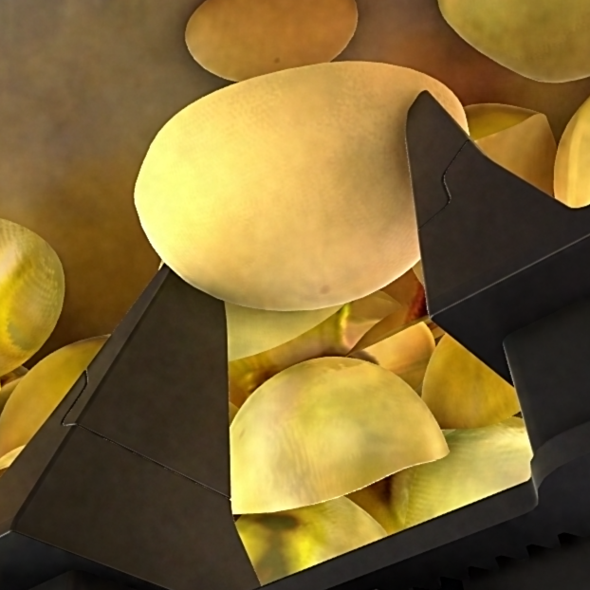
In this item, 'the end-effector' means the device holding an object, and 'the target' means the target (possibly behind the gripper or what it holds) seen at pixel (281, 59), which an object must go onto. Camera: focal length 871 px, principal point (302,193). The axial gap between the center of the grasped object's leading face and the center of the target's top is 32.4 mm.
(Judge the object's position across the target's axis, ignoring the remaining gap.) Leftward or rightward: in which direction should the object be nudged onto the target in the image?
Rightward

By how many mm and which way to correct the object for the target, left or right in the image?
2.3 mm right

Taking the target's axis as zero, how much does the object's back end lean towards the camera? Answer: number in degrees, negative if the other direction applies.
-5

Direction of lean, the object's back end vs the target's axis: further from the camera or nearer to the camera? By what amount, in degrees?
Further, 5°

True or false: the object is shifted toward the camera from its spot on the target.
False
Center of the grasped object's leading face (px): (302,168)
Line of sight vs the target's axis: 40°
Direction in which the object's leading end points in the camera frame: [-0.22, -0.78, 0.58]
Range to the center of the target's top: 20.3 cm
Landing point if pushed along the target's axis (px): (273,69)
